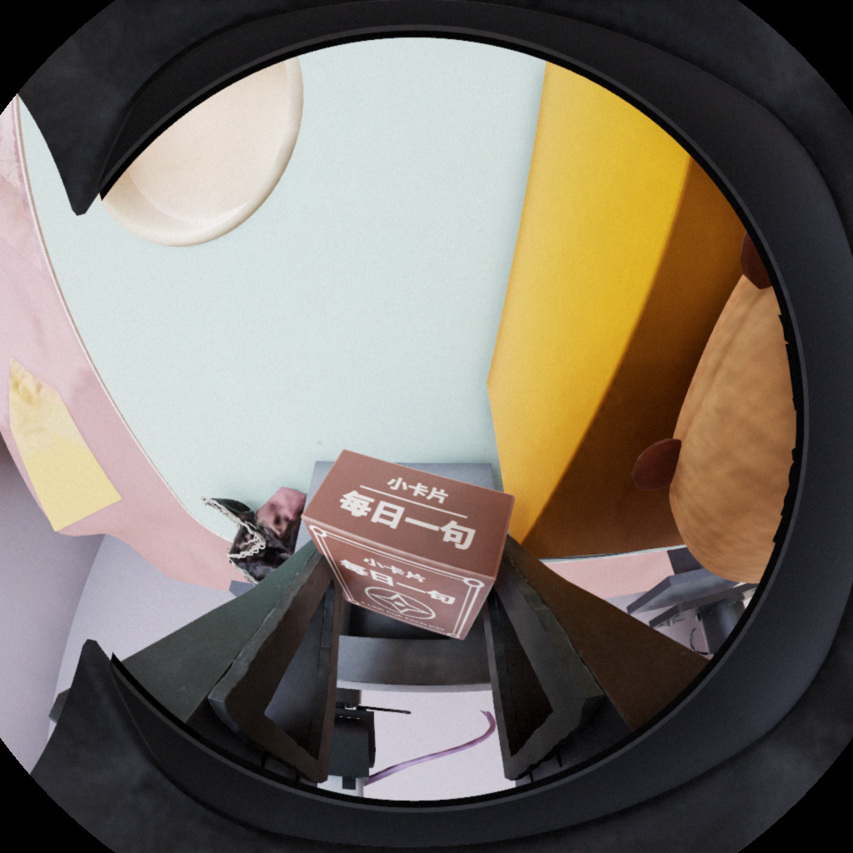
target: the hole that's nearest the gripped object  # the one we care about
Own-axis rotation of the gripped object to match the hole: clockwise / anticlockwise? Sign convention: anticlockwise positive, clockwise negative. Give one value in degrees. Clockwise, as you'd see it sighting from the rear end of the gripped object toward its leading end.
18
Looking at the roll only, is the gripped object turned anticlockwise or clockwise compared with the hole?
Clockwise
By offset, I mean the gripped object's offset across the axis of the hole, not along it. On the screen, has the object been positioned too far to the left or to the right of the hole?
It has been positioned too far to the right.
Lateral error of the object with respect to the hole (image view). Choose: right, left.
Right
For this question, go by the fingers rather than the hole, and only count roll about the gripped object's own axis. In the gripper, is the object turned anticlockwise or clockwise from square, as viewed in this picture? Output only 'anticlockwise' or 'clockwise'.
clockwise
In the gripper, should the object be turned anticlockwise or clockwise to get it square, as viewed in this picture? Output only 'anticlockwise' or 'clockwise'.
anticlockwise
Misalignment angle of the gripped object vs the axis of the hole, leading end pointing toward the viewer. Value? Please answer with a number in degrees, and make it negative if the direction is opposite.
0
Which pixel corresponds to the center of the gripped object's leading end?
x=413, y=595
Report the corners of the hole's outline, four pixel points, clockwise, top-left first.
x=339, y=575, x=453, y=579, x=455, y=639, x=331, y=634
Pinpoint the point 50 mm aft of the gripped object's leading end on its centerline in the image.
x=409, y=519
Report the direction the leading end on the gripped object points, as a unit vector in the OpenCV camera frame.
[-0.01, 0.71, 0.71]
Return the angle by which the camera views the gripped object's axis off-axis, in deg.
18 degrees
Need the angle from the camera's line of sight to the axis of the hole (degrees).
17 degrees
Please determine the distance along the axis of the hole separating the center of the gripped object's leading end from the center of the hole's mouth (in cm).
1.5 cm
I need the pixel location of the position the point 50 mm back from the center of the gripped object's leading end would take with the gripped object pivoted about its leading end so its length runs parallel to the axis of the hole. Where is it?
x=408, y=519
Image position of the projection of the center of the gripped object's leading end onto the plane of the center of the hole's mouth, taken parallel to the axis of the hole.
x=414, y=607
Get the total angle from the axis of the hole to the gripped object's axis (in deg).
0 degrees
